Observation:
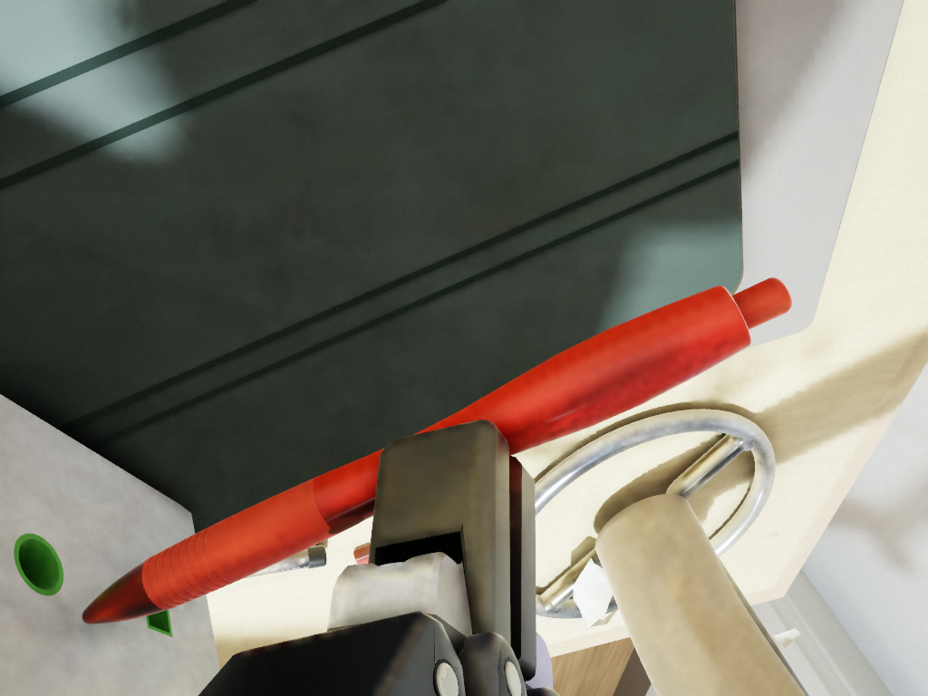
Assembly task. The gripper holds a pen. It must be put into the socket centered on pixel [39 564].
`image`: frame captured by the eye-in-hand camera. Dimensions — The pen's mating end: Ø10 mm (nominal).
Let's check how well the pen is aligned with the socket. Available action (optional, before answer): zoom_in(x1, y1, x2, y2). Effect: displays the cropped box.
zoom_in(0, 386, 310, 696)
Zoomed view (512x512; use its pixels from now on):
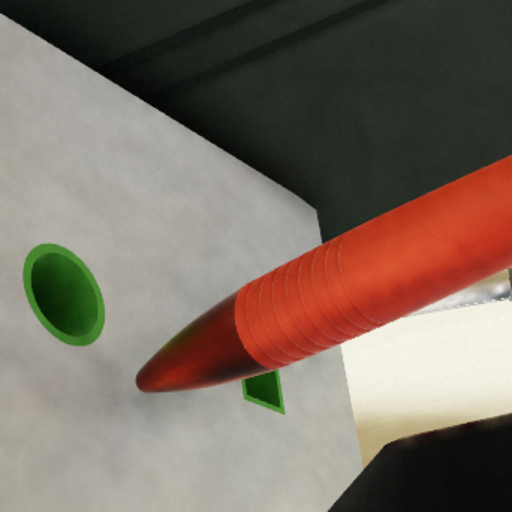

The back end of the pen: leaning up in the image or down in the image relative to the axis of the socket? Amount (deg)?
Down, 3 deg

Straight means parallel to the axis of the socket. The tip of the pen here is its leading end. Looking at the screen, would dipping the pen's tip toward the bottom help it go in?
Yes

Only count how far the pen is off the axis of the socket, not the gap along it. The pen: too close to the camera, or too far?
Too far

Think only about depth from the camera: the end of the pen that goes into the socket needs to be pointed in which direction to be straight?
Toward the camera

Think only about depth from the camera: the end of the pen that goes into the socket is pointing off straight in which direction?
Away from the camera

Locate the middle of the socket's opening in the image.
(65, 294)

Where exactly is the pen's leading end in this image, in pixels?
(143, 382)

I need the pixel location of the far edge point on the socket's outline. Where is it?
(90, 282)

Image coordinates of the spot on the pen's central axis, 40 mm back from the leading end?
(424, 250)

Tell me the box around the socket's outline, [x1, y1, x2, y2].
[30, 252, 97, 336]

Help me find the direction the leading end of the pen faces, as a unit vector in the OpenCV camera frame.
[-0.88, 0.43, 0.18]

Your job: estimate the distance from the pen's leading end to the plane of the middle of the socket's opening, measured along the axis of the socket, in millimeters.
2.9 mm

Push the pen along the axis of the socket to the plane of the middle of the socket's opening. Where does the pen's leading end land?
(122, 393)
